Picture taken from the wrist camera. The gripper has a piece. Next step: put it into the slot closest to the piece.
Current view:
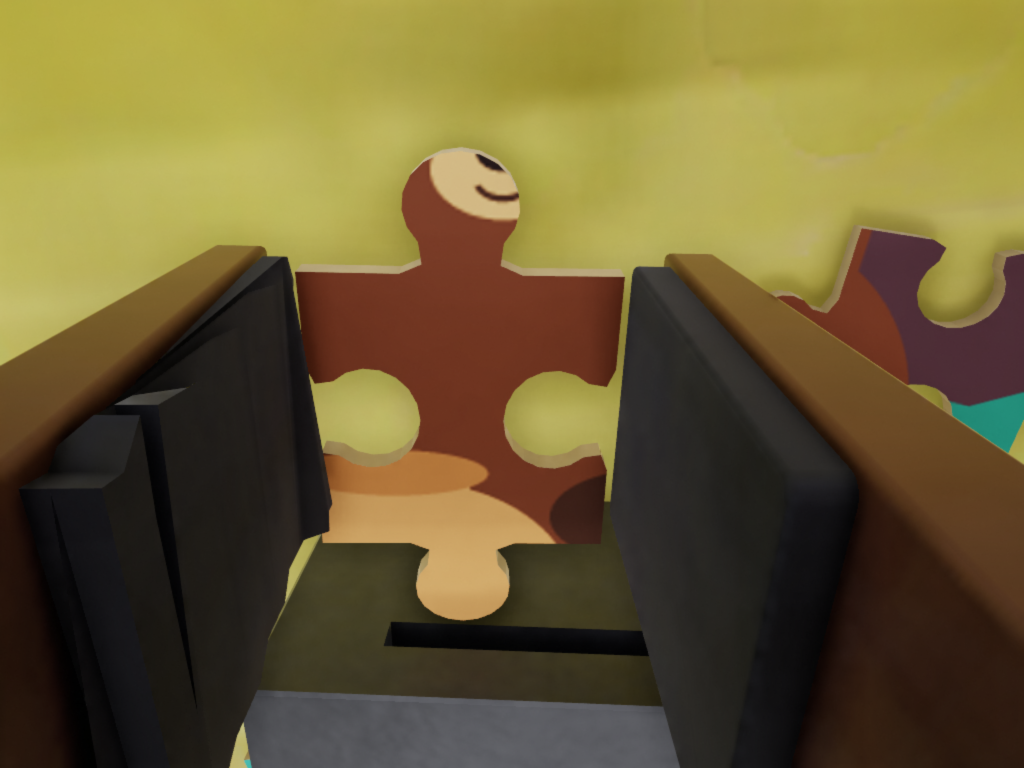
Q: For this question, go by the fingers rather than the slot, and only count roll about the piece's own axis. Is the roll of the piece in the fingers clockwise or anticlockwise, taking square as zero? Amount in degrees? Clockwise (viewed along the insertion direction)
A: 1° clockwise

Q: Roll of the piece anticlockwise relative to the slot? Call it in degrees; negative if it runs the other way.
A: +4

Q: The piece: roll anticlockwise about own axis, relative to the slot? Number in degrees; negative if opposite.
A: +4

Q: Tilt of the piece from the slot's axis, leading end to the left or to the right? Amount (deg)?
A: 1° left

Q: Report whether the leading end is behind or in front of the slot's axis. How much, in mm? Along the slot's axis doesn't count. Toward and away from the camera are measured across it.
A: 1.3 mm behind

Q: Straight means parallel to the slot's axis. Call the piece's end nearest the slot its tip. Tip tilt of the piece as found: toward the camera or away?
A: As found, the tip is tilted 2° away from the camera.

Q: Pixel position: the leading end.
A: (463, 612)

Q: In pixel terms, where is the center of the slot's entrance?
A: (521, 638)

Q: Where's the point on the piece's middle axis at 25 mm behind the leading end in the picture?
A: (462, 414)

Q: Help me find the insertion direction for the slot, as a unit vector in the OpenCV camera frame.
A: [-0.01, 0.92, 0.39]

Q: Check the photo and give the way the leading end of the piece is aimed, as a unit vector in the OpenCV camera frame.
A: [-0.02, 0.91, 0.42]

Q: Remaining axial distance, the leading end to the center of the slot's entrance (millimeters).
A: 2.7 mm

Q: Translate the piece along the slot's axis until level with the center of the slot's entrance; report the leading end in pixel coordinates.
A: (463, 631)

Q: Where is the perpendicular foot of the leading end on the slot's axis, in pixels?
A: (522, 619)
